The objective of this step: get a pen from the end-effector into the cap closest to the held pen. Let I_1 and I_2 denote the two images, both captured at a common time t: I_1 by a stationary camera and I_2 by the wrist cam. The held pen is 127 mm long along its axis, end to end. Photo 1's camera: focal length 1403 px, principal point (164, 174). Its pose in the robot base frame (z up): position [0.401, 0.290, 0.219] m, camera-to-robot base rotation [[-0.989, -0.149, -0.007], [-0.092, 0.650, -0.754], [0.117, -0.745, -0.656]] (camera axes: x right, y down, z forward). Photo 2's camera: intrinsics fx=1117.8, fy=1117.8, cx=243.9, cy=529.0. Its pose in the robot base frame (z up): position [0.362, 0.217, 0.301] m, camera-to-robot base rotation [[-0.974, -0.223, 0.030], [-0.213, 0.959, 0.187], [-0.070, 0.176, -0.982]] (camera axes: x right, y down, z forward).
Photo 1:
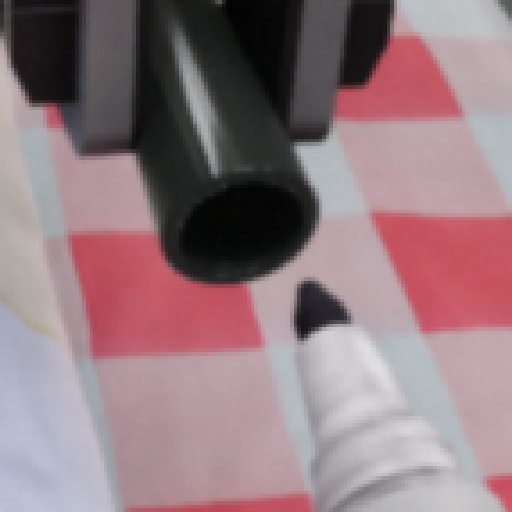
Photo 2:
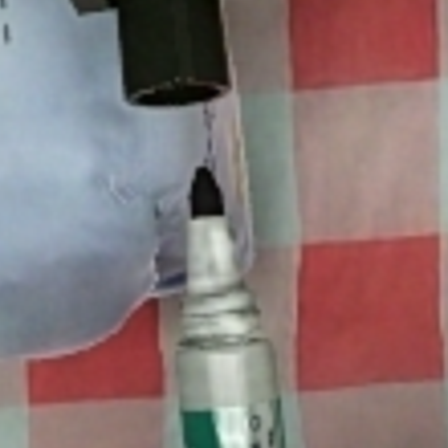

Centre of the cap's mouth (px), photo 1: (241, 230)
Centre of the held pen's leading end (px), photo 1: (306, 284)
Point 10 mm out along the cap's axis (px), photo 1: (269, 303)
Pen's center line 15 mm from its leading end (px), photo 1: (359, 416)
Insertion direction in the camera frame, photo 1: [-0.23, -0.67, 0.71]
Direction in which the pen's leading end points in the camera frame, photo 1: [-0.23, -0.69, 0.68]
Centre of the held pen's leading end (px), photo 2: (202, 166)
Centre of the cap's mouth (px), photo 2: (178, 96)
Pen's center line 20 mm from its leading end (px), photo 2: (218, 302)
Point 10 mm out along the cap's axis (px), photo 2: (186, 164)
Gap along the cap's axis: 11.0 mm
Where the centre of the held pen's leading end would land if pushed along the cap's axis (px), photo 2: (193, 89)
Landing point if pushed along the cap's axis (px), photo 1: (273, 203)
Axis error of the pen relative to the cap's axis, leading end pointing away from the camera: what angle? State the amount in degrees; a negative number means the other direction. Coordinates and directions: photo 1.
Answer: -2
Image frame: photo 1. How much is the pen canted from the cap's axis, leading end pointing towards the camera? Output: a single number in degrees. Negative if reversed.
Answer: +2
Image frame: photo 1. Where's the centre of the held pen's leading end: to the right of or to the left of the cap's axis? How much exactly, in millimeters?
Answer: 3.8 mm right
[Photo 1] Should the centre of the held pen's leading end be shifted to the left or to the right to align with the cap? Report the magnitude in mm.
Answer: 3.8 mm left
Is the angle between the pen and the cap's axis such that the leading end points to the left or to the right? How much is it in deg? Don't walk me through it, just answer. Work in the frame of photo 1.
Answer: 1 deg right
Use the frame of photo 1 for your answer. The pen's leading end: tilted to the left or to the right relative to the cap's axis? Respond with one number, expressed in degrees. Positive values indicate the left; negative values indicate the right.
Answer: -1
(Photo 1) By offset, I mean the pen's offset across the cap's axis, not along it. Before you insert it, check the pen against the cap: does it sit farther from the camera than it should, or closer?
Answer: Closer
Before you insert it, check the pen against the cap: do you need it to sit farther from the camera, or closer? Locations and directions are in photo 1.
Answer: Farther
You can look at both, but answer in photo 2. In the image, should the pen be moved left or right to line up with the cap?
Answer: Left
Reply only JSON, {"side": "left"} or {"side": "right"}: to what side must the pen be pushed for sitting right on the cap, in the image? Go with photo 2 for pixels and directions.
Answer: {"side": "left"}
